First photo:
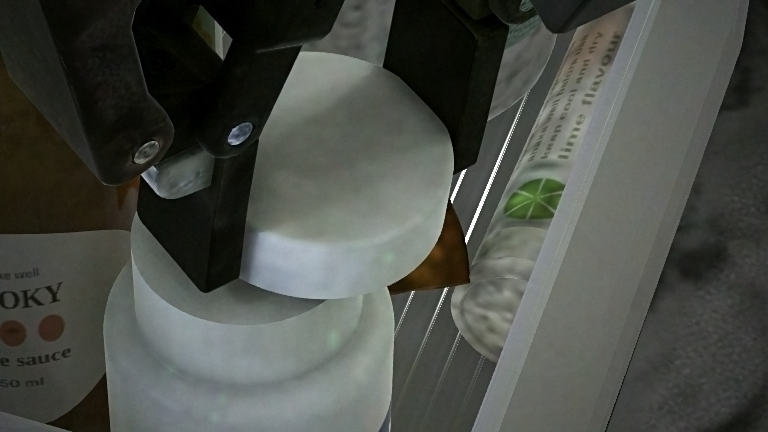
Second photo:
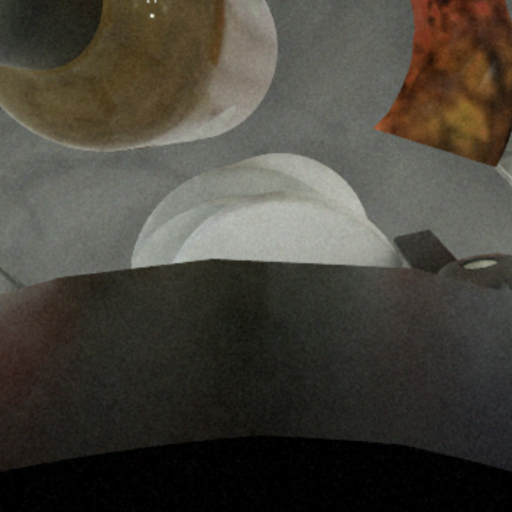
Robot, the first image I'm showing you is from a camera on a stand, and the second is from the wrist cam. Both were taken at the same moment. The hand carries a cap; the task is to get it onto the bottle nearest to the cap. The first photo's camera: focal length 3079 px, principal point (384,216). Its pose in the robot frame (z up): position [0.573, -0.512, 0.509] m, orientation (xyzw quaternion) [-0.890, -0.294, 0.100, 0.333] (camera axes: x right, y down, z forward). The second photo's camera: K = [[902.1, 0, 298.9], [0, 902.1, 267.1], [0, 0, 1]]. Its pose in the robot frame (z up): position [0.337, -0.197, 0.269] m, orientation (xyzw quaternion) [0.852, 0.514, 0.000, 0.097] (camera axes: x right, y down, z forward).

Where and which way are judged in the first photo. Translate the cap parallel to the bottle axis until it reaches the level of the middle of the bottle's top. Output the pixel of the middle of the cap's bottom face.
(311,212)
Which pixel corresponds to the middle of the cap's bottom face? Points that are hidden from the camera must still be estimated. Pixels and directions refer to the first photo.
(311,197)
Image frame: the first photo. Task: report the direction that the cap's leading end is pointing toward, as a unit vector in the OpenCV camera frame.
[-0.12, 0.67, 0.74]
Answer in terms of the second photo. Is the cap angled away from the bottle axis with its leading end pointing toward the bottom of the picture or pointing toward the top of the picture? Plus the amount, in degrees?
Up, 1°
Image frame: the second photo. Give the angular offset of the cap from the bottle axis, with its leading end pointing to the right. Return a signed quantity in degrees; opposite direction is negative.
-6
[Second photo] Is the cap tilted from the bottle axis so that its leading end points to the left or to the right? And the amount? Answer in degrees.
Left, 6°
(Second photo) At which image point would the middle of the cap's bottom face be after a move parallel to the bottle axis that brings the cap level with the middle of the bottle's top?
(289,310)
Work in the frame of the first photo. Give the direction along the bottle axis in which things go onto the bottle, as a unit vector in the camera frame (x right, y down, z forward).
[-0.02, 0.65, 0.76]
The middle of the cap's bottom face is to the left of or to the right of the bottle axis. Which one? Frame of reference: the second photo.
Right
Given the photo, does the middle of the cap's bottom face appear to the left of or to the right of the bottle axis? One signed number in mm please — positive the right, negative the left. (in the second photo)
12
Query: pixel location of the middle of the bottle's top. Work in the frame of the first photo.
(246,233)
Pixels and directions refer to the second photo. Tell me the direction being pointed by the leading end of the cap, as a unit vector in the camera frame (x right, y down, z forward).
[0.00, -0.19, 0.98]
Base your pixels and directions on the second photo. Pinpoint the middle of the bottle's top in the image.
(226,308)
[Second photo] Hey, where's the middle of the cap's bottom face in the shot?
(287,314)
